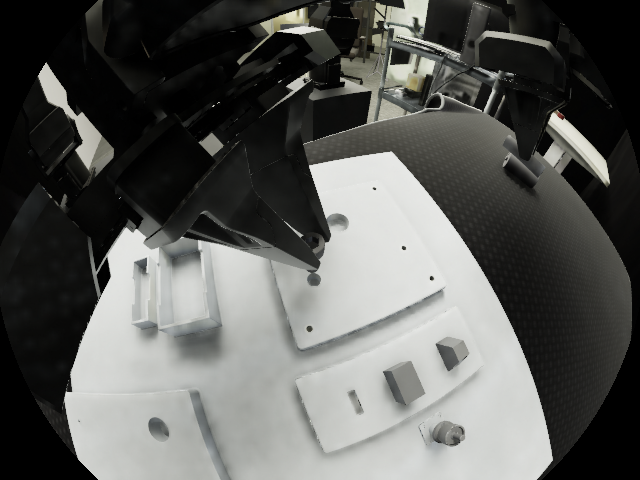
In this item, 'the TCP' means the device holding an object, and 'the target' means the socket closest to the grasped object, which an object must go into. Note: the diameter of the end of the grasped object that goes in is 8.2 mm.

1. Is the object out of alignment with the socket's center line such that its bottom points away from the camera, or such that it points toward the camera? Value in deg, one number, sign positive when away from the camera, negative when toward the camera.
1.0
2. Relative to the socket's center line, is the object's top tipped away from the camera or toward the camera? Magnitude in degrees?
toward, 1.0°
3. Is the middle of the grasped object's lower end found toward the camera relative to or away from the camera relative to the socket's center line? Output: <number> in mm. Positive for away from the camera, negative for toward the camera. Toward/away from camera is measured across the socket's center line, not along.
3.9
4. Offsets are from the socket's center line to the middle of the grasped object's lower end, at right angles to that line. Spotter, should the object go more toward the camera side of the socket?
Yes
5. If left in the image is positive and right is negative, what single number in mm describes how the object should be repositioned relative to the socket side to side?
-1.1 mm
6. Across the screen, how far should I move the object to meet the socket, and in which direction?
1.1 mm to the right
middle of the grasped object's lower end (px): x=312, y=266
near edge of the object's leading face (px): x=312, y=273
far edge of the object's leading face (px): x=312, y=260
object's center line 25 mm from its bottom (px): x=312, y=245
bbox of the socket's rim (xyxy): [307, 273, 320, 286]
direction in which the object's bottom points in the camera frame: [-0.03, 0.53, 0.85]
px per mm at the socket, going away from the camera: 1.4
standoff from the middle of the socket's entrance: 11.0 mm
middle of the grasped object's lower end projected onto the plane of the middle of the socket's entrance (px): x=312, y=274
